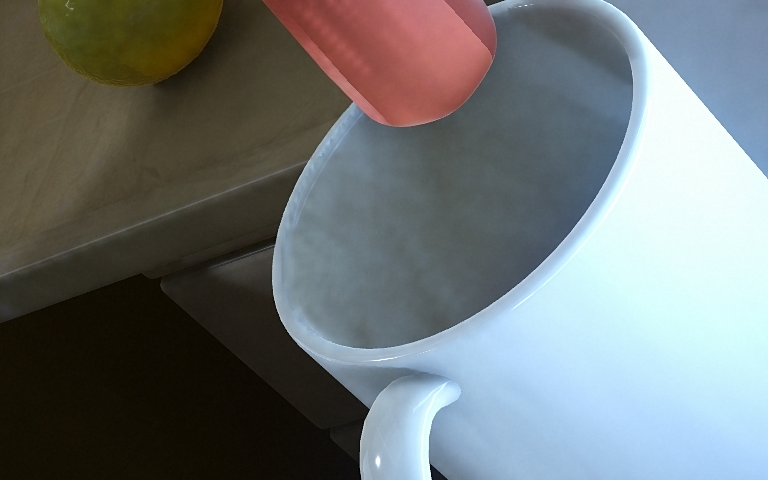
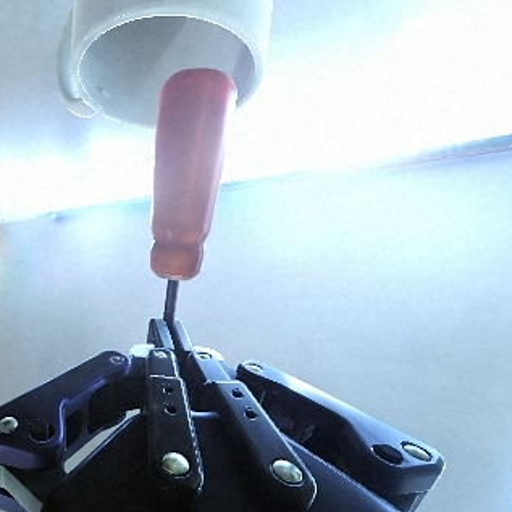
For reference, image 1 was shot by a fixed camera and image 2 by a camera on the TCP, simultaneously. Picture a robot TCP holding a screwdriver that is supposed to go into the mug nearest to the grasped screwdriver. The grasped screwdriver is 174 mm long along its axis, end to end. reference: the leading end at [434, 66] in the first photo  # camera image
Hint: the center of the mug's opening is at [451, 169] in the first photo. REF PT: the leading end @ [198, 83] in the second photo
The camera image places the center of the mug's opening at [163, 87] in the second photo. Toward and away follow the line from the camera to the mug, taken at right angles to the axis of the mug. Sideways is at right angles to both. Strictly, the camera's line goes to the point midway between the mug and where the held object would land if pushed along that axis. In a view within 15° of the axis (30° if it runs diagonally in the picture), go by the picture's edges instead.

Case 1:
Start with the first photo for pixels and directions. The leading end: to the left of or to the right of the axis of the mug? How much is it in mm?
Right, 11.7 mm
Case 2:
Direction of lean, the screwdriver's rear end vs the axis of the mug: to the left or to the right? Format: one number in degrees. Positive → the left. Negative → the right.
0
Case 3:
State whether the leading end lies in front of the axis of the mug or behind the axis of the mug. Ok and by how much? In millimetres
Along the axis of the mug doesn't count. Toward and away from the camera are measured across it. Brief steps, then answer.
The first photo: leading end at [434, 66], mug at [451, 169]
The second photo: leading end at [198, 83], mug at [163, 87]
Let g be the gap along the axis, d the offset away from the first photo's camera, and s the offset to the right in the first photo
s ≈ 11.7 mm
In the first photo it looks 17.2 mm out along the axis: 0.83 g + 0.56 d - 0.01 s = 17.2
In the second photo it looks -1.7 mm out along the axis: 0.87 g - 0.49 d + 0.09 s = -1.7
Solving: g = 7.8 mm, d = 19.4 mm
Final answer: Behind, 19.4 mm
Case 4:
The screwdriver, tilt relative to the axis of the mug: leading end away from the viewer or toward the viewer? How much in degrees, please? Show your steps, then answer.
If it were straight, the screwdriver would be seen about 58° from end-on
It's seen about 49° from end-on
Its rear end leans 58 - 49 = 9° toward the viewer, so its leading end points away from the viewer
Final answer: Away, 9°
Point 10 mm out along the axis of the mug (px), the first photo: [421, 139]
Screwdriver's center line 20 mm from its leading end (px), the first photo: [381, 10]
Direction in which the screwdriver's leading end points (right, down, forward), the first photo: [0.53, 0.50, 0.69]
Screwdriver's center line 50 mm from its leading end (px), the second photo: [183, 202]
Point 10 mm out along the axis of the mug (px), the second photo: [161, 108]
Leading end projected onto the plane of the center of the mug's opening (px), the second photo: [200, 64]
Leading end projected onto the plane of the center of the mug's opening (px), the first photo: [456, 90]
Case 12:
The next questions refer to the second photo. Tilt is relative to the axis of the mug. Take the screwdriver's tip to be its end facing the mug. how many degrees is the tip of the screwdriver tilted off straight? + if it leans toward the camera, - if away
+9°
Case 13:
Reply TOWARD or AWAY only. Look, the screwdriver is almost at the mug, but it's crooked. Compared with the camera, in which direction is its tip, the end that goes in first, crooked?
TOWARD
